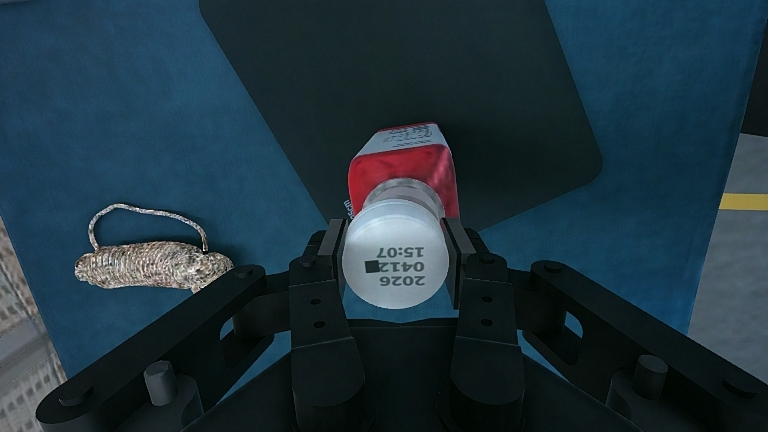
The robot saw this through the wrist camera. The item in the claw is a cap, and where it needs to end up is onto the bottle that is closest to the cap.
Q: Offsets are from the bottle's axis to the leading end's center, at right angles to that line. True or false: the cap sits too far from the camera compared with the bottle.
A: True
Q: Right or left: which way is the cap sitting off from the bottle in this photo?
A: left
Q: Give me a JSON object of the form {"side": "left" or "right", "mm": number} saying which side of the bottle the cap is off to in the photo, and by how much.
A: {"side": "left", "mm": 2.1}
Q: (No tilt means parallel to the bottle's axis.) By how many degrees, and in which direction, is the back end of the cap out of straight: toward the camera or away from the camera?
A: 3°, away from the camera
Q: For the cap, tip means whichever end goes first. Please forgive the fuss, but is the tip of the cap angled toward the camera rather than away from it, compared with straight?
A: Yes
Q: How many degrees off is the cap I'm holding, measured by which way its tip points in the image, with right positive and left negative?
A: -6°
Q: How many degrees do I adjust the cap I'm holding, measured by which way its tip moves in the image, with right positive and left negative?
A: 6°
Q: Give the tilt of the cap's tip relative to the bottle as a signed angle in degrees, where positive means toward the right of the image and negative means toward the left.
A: -6°
